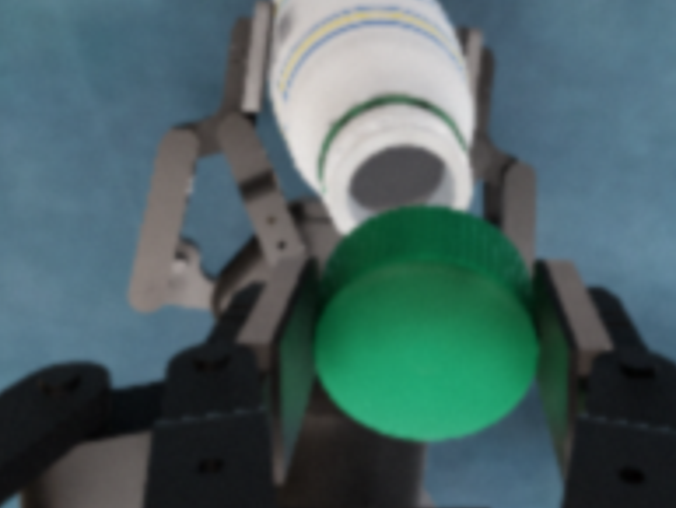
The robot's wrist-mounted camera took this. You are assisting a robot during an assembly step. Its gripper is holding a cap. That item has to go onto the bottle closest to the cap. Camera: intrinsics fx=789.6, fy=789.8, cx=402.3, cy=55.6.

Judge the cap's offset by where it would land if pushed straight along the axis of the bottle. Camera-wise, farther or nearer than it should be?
Farther

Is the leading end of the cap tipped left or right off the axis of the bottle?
right

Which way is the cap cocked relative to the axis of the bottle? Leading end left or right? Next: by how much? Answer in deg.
right, 10°

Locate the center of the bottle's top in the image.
[401, 195]

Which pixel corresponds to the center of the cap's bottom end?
[425, 296]

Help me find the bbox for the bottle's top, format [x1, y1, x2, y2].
[329, 128, 472, 258]

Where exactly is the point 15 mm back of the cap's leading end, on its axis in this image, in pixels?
[425, 348]

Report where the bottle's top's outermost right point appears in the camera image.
[471, 174]

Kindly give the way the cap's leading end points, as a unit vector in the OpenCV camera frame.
[0.03, -0.35, 0.94]

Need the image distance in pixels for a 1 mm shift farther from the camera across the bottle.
3.7

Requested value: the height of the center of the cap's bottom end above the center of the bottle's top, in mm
33.7 mm

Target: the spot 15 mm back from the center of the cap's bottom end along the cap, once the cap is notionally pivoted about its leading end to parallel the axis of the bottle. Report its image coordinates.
[439, 346]

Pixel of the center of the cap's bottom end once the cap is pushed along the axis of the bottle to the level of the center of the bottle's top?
[401, 210]
